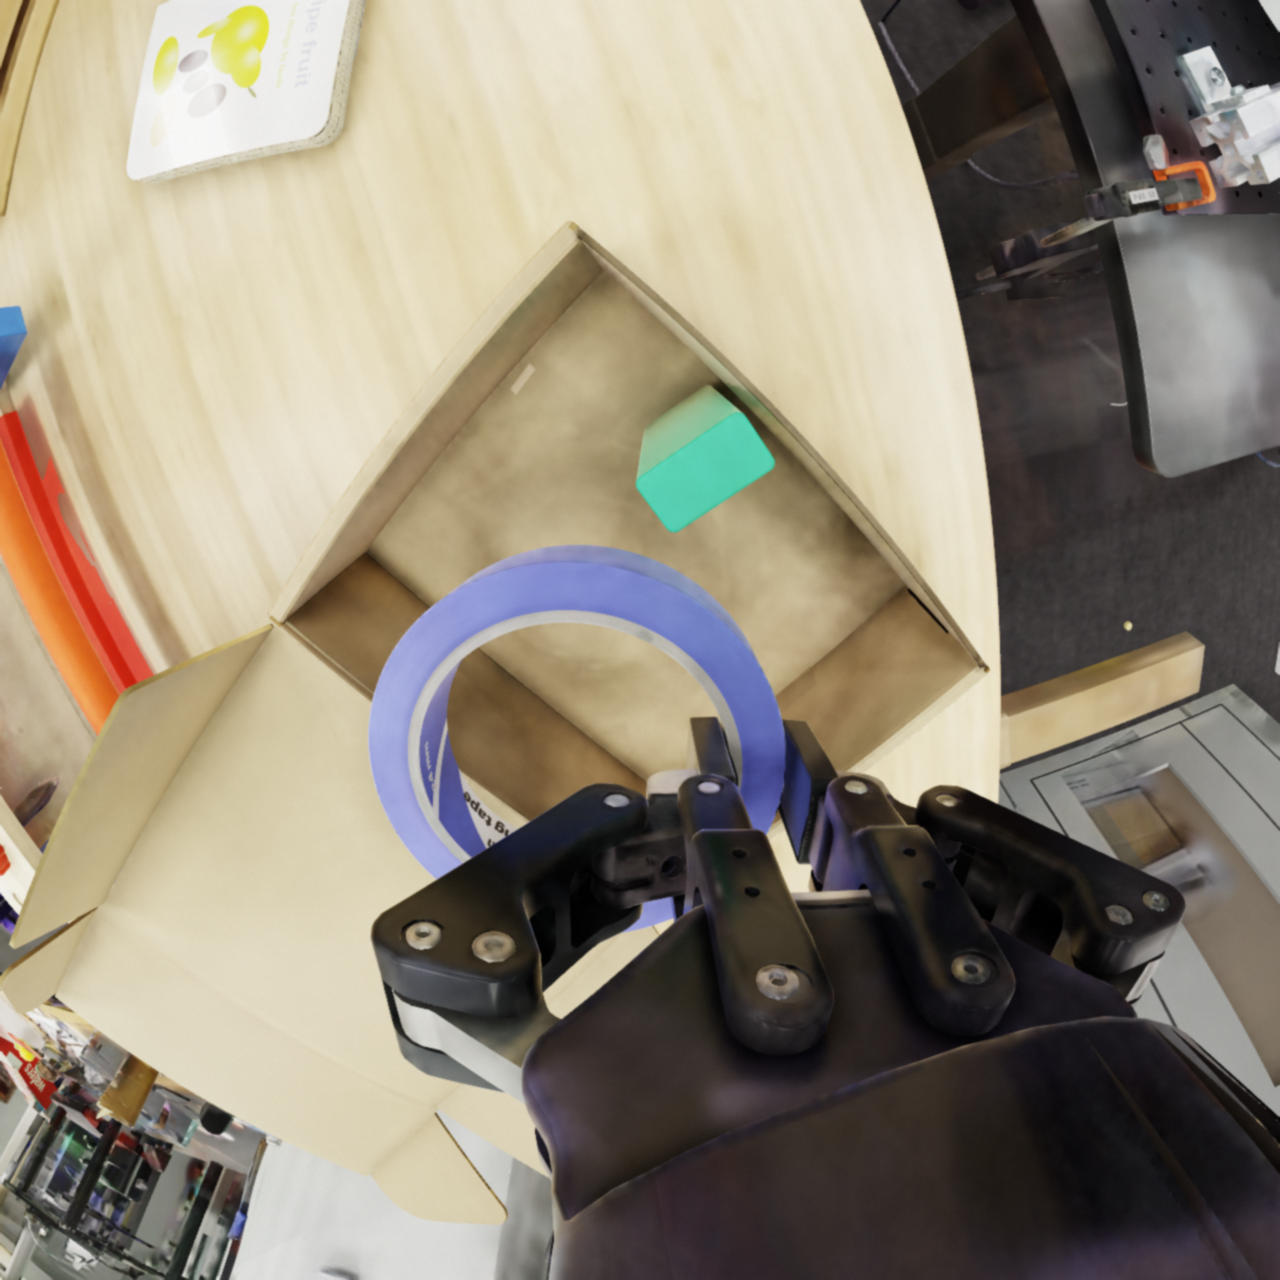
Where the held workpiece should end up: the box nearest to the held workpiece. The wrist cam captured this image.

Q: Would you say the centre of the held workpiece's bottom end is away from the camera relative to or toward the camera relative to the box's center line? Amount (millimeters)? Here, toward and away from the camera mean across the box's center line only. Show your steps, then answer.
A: Leading end at (581, 732), box at (625, 643)
Gap along the axis ≈ 16.6 mm
Pushed straight in, it lands at (587, 701)
Its miss has a component of 63.2 px away from the camera
Scale that way ≈ 3.04 px/mm
Offset = 63.2 / 3.04 = 20.8 mm
=> away, 20.8 mm
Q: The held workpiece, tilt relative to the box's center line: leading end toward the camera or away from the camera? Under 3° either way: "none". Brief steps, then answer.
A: If it were straight, the held workpiece would be seen about 35° from end-on
It's seen about 25° from end-on
Its tail end leans 35 - 25 = 10° toward the camera, so its leading end points away from the camera
=> away
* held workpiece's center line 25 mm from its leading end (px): (572, 776)
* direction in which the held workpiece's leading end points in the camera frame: [0.00, -0.29, 0.96]
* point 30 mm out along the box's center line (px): (619, 698)
